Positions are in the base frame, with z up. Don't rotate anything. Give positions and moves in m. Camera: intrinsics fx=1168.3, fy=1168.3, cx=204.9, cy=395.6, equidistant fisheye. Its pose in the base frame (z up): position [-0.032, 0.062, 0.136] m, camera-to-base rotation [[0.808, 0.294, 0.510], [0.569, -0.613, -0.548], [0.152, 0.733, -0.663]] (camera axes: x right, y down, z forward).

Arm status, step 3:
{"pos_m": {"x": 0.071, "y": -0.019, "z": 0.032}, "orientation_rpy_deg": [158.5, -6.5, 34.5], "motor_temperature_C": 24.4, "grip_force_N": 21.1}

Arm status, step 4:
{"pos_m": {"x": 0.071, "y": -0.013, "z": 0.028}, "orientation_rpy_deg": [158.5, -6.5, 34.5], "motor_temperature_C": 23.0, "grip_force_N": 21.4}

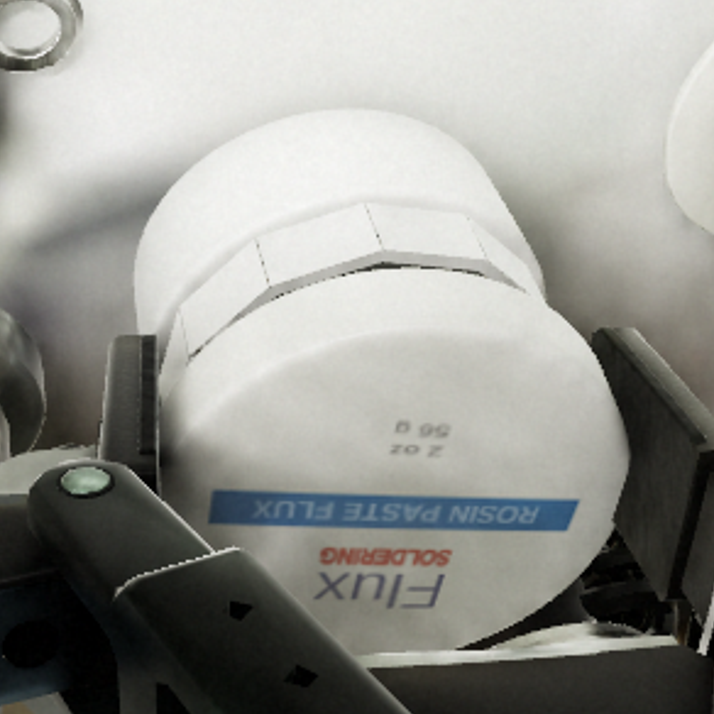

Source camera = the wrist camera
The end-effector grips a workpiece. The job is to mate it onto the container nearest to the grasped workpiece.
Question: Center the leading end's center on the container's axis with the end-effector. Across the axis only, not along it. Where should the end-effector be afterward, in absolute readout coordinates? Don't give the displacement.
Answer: {"x": 0.071, "y": -0.013, "z": 0.028}
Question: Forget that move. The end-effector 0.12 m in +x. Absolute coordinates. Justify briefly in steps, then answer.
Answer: Now at {"x": 0.071, "y": -0.013, "z": 0.028}
Move by {"x": 0.120, "y": 0.000, "z": 0.000}
x: 0.071 + 0.120 = 0.191
y: -0.013 + 0.000 = -0.013
z: 0.028 + 0.000 = 0.028
=> {"x": 0.191, "y": -0.013, "z": 0.028}
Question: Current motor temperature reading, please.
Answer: 23.0 C
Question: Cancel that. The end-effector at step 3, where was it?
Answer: {"x": 0.071, "y": -0.019, "z": 0.032}
